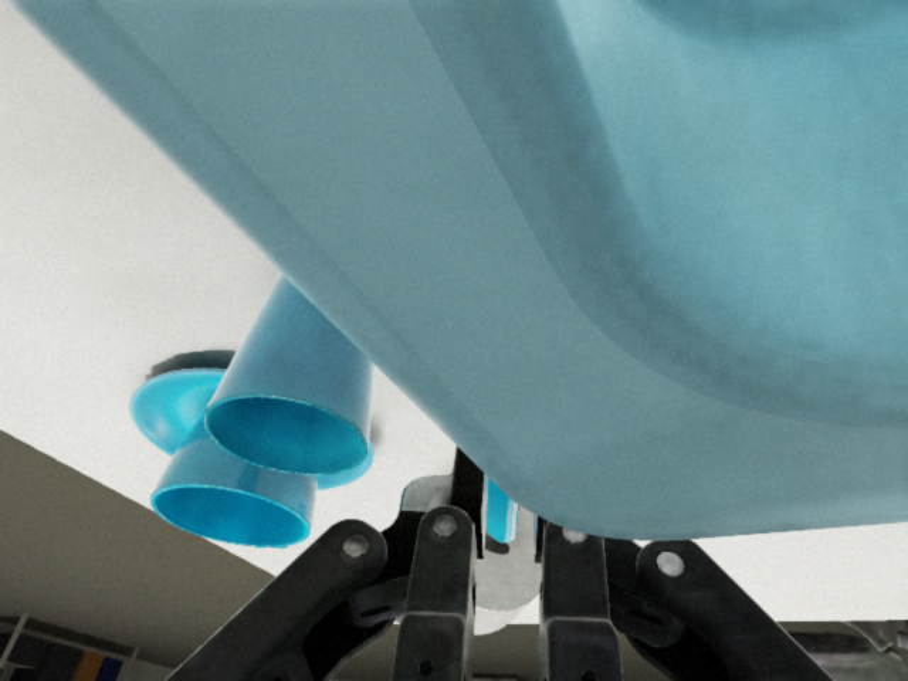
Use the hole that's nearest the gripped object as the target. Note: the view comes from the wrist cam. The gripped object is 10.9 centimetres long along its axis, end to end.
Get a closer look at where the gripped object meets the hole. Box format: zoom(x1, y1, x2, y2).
zoom(420, 470, 570, 620)
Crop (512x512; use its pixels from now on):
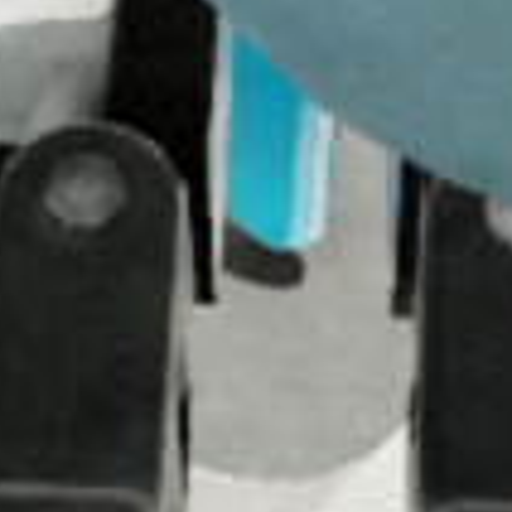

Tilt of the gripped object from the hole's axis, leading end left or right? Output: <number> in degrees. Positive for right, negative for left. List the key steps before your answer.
Leading end at [275, 239]
30 mm back along its center line: [281, 134]
If it were straight, that would be at [339, 141]
The difference has a component of 56.0 px left
At about 9.47 px/mm, that's 56.0 / 9.47 = 5.9 mm
Its back end leans asin(5.9 / 30) = 11° that way, so its leading end points right
Answer: +11

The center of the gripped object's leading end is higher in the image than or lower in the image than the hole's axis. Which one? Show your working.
Leading end at [275, 239], hole at [247, 254]
Gap along the axis ≈ 14.8 mm
Pushed straight in, it lands at [248, 280]
Its miss has a component of 26.7 px down in the image
Scale that way ≈ 8.32 px/mm
Offset = 26.7 / 8.32 = 3.2 mm
Answer: Lower
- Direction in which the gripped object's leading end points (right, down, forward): [0.04, 0.63, 0.78]
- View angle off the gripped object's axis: 20°
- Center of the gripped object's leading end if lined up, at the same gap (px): [274, 211]
